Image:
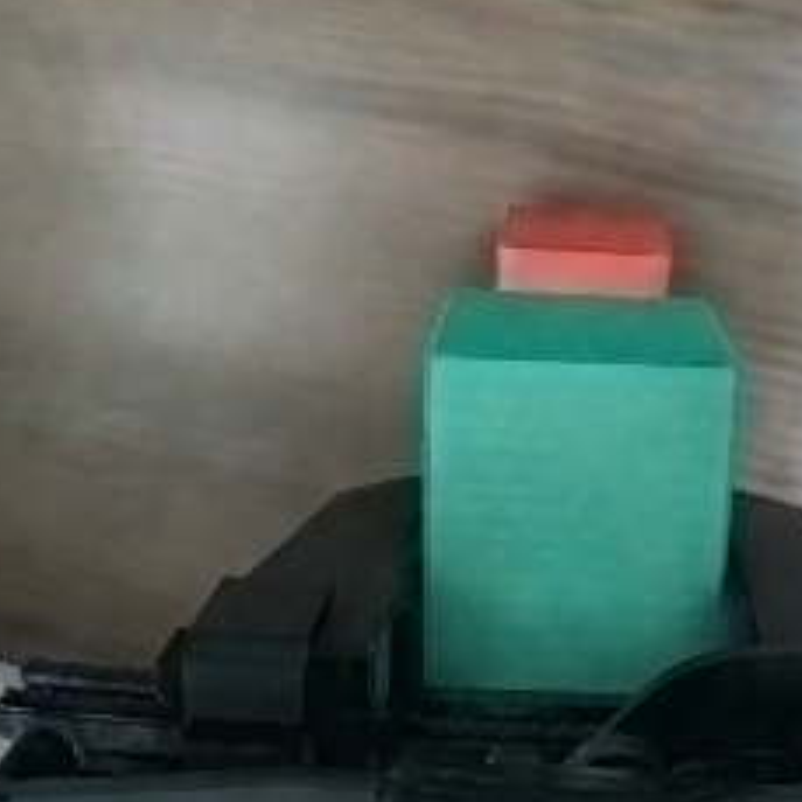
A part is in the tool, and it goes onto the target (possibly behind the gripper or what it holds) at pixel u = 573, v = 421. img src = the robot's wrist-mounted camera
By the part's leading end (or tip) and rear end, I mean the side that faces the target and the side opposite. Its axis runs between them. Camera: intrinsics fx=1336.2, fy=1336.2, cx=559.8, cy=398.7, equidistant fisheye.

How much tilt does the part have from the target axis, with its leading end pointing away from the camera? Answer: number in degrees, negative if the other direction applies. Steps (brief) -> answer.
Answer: Leading end at x=569, y=542
20 mm back along its center line: x=568, y=615
If it were straight, that would be at x=564, y=629
The difference has a component of 13.0 px toward the camera
At about 8.2 px/mm, that's 13.0 / 8.2 = 1.6 mm
Its rear end leans asin(1.6 / 20) = 5° that way, so its leading end points away from the camera
Answer: 5

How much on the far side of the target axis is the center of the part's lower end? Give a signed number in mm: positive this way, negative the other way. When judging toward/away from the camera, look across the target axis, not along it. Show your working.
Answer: Leading end at x=569, y=542, target at x=573, y=421
Gap along the axis ≈ 70.6 mm
Pushed straight on, it lands at x=580, y=348
Its miss has a component of 73.7 px toward the camera
Scale that way ≈ 5.55 px/mm
Offset = 73.7 / 5.55 = 13.3 mm
Answer: -13.3

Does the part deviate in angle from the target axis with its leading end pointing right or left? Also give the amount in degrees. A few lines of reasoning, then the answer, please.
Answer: Leading end at x=569, y=542
20 mm back along its center line: x=568, y=615
If it were straight, that would be at x=564, y=629
The difference has a component of 3.2 px right
At about 9.58 px/mm, that's 3.2 / 9.58 = 0.3 mm
Its rear end leans asin(0.3 / 20) = 1° that way, so its leading end points left
Answer: Left, 1°

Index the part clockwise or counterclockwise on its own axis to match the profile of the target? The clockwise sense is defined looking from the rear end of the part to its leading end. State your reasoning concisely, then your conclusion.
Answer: Across its leading end, its midline runs from x=445, y=537 to x=693, y=545
Matched to the target, that would run from x=445, y=534 to x=693, y=549
So it's rolled about 2° counterclockwise
Answer: Clockwise
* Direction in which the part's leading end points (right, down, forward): [0.01, -0.29, 0.96]
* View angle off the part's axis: 23°
